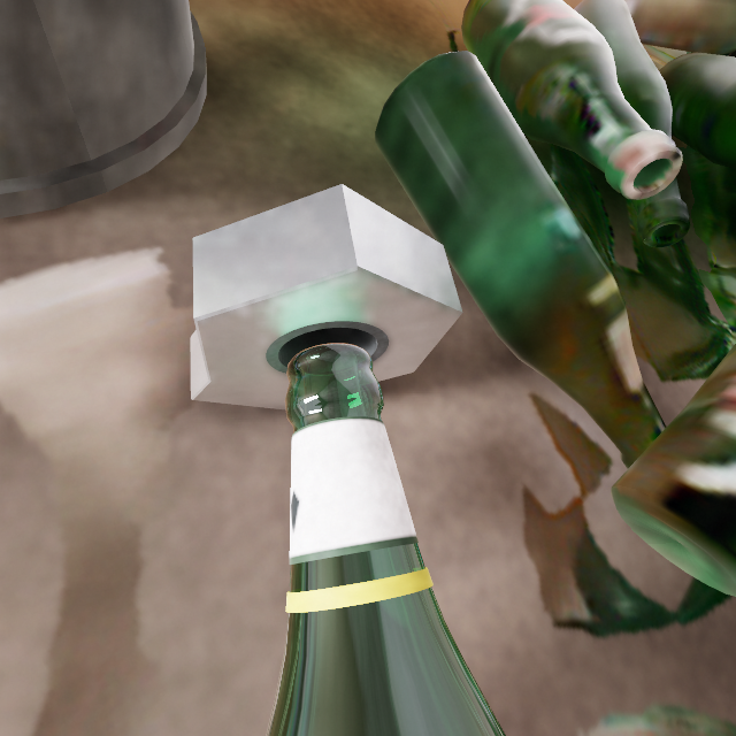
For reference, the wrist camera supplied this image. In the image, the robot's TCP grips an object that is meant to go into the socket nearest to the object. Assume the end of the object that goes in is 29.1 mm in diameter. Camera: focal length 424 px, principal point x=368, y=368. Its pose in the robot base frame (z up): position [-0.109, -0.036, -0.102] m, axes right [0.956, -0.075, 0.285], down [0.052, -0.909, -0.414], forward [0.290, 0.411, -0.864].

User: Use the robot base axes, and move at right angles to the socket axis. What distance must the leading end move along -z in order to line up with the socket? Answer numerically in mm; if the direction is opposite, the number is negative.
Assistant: -3
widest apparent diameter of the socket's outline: 100 px
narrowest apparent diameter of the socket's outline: 43 px
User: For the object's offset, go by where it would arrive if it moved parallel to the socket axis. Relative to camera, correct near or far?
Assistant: Near
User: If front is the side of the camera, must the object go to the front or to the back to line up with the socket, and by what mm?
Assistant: To the front, 3 mm.
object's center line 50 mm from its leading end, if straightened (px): x=353, y=529
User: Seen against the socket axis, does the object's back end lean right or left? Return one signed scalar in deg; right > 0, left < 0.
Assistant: -1
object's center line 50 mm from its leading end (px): x=351, y=529
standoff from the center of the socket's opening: 2 mm
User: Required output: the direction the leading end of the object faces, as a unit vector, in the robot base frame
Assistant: [-0.08, 1.00, -0.02]
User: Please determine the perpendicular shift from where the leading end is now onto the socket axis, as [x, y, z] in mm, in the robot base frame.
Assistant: [-0.6, -0.1, 2.8]
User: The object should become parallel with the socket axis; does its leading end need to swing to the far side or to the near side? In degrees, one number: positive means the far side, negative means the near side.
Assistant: -1
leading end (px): x=329, y=361
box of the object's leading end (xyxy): [287, 341, 370, 378]
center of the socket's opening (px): x=328, y=352
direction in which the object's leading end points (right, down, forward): [-0.16, -0.90, 0.40]
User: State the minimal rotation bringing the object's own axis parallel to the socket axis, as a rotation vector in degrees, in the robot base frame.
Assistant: [1, 0, 1]
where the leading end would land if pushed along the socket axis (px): x=328, y=356
